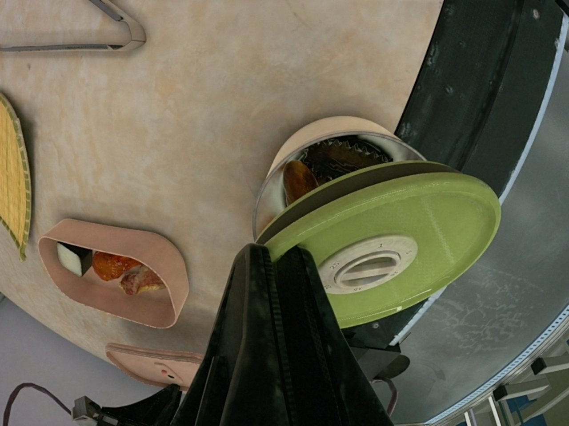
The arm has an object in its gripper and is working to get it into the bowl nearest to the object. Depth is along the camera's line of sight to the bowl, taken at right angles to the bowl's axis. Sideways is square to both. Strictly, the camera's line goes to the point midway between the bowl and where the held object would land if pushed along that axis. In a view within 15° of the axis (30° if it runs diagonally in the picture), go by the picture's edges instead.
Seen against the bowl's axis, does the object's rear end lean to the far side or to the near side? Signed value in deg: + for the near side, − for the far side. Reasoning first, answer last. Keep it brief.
Leading end at (368, 254)
10 mm back along its center line: (376, 273)
If it were straight, that would be at (373, 268)
The difference has a component of 7.1 px to the far side
At about 1.72 px/mm, that's 7.1 / 1.72 = 4.1 mm
Its rear end leans asin(4.1 / 10) = 24° that way, so its leading end points to the near side
Final answer: -24
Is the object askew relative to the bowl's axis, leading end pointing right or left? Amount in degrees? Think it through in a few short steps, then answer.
Leading end at (368, 254)
10 mm back along its center line: (376, 273)
If it were straight, that would be at (373, 268)
The difference has a component of 1.7 px right
At about 2.35 px/mm, that's 1.7 / 2.35 = 0.7 mm
Its rear end leans asin(0.7 / 10) = 4° that way, so its leading end points left
Final answer: 4° left
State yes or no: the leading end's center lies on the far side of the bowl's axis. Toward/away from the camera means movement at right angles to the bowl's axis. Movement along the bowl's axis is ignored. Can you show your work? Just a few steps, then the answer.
Leading end at (368, 254), bowl at (353, 232)
Gap along the axis ≈ 32.6 mm
Pushed straight in, it lands at (357, 218)
Its miss has a component of 12.5 px to the near side
Scale that way ≈ 1.52 px/mm
Offset = 12.5 / 1.52 = 8.2 mm
Final answer: no
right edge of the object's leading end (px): (469, 212)
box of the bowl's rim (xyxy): [254, 135, 442, 300]
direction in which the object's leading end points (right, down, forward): [-0.15, -0.75, 0.64]
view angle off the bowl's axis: 34°
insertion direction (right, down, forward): [0.08, -0.47, 0.88]
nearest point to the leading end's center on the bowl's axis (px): (362, 270)
